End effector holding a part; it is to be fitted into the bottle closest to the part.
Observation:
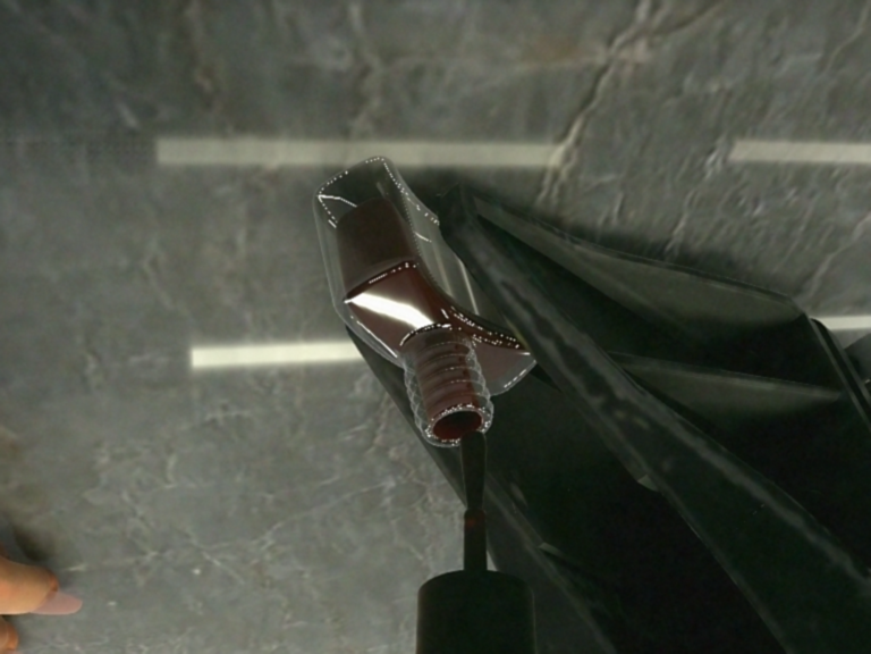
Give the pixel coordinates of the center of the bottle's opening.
(457, 425)
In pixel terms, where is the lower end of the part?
(473, 434)
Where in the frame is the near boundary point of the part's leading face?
(471, 427)
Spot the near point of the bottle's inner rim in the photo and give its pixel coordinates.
(454, 412)
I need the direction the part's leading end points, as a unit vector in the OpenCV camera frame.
[0.02, -0.76, 0.65]
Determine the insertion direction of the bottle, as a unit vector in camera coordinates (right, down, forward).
[-0.20, -0.76, 0.62]
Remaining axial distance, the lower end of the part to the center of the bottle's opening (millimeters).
2.2 mm
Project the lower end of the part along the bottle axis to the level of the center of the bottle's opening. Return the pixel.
(469, 422)
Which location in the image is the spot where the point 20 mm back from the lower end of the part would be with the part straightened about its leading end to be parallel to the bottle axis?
(506, 558)
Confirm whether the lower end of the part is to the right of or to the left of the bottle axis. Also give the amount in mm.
1.9 mm right
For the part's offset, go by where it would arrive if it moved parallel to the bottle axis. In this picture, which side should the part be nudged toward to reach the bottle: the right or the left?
It should be nudged toward the left.
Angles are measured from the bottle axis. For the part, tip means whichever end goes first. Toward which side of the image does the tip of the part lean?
Right
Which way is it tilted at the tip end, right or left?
right
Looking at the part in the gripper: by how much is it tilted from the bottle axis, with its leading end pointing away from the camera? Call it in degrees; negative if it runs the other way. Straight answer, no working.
3
